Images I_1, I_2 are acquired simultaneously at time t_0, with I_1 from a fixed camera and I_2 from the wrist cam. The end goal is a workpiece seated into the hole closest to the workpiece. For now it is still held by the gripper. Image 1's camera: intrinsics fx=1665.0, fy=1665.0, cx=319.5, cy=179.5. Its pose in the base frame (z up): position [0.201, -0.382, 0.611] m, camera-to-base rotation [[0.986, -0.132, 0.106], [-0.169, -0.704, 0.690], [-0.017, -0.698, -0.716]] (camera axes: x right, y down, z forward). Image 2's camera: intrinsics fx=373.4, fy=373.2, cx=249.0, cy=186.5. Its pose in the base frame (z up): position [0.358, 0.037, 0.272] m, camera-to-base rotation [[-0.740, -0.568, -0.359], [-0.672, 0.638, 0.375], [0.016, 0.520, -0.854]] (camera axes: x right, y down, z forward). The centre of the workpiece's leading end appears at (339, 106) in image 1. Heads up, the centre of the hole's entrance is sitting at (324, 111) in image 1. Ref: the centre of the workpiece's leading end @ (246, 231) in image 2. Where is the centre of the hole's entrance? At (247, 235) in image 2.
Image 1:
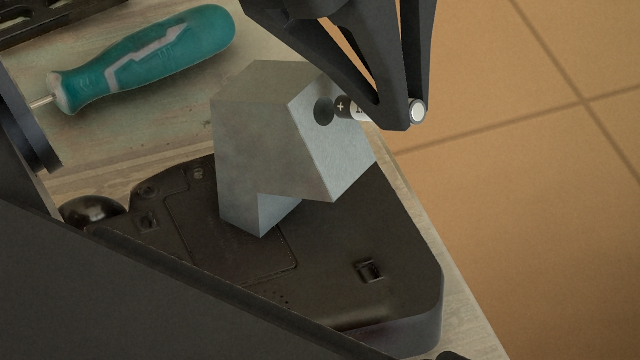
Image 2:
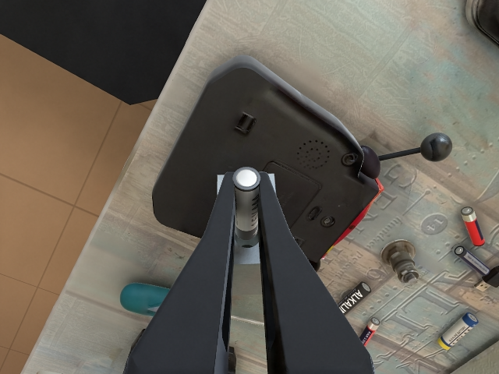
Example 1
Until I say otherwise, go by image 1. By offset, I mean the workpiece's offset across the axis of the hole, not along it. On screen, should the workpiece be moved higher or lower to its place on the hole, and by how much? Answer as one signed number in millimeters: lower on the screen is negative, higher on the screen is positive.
-2.5 mm
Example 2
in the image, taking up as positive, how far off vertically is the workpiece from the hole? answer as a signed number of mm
+2.5 mm
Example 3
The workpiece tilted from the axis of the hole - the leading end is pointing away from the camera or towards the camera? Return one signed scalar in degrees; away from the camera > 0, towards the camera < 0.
-1
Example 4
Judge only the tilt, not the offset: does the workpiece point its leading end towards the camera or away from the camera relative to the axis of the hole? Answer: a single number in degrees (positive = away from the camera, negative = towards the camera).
-1
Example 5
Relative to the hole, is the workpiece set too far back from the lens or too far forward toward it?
Too far forward toward the lens, 0.9 mm.
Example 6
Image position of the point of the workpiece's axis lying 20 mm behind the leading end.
(374, 108)
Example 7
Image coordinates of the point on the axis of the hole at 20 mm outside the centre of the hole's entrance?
(357, 113)
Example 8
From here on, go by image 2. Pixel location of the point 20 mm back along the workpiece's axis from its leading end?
(246, 210)
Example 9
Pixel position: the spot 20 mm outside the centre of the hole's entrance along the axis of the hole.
(248, 216)
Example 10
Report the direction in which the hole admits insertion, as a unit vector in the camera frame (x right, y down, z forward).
[-0.02, 0.53, 0.85]
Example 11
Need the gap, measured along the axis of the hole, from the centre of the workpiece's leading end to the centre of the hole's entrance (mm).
10.0
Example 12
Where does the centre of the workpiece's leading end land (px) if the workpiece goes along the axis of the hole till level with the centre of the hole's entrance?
(246, 240)
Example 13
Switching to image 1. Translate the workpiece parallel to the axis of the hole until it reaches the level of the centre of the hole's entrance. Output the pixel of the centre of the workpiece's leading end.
(323, 105)
